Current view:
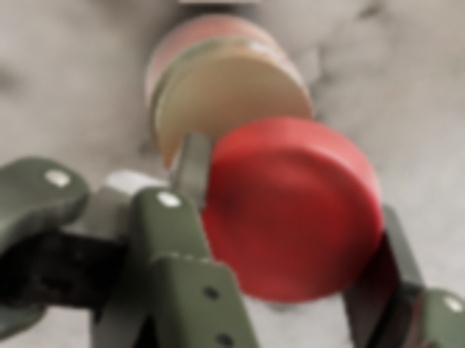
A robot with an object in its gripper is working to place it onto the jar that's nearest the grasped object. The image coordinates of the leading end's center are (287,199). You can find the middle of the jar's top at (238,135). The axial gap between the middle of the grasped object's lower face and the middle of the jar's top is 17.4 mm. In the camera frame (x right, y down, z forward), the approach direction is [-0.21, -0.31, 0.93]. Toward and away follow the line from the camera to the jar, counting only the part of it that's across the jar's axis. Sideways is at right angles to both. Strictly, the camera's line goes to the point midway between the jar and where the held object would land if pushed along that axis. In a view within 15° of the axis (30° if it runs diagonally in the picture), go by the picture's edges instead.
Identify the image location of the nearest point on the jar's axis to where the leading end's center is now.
(250,161)

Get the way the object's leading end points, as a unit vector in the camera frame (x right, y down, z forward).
[0.04, -0.44, 0.89]

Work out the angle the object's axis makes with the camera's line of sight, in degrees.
34°

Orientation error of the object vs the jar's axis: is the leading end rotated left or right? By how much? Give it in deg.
Right, 17°

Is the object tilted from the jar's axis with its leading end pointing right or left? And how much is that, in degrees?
Right, 17°

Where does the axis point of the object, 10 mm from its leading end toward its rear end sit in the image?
(286,224)

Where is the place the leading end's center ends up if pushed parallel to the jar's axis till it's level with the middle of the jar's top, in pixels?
(271,171)

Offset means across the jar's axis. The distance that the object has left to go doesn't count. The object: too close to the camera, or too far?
Too far
